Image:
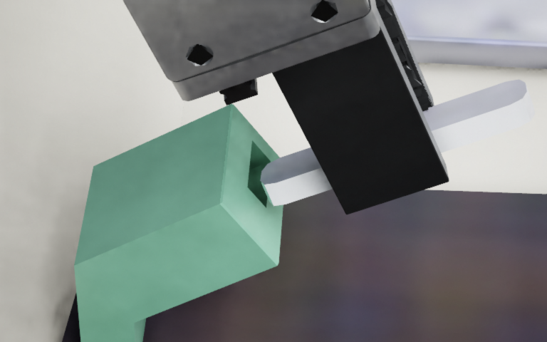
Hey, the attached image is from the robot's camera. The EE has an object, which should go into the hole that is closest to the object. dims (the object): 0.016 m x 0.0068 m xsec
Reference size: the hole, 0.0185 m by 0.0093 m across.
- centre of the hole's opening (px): (259, 173)
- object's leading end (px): (265, 186)
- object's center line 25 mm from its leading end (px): (351, 157)
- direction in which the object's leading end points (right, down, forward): [-0.93, 0.31, 0.21]
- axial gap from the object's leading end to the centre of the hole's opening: 2.8 mm
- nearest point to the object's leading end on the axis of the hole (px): (267, 170)
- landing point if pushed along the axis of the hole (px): (256, 190)
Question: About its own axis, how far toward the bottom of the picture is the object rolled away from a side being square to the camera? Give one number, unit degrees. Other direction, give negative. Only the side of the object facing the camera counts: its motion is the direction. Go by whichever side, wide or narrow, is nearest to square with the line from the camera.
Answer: +23.0
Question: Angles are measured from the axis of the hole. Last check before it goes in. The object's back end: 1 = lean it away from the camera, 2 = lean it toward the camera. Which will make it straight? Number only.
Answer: 2
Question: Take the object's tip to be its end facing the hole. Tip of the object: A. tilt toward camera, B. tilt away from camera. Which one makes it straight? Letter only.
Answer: B
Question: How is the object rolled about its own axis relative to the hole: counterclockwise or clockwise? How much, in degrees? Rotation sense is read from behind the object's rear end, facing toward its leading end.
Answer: 17.2 degrees clockwise
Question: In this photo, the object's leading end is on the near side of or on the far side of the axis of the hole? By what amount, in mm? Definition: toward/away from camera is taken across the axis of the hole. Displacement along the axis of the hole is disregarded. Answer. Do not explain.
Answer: 5.4 mm to the near side
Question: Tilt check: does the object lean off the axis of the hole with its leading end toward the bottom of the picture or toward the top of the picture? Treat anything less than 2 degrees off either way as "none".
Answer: up
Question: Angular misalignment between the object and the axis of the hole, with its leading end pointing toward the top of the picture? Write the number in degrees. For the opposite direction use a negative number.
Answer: +4.5
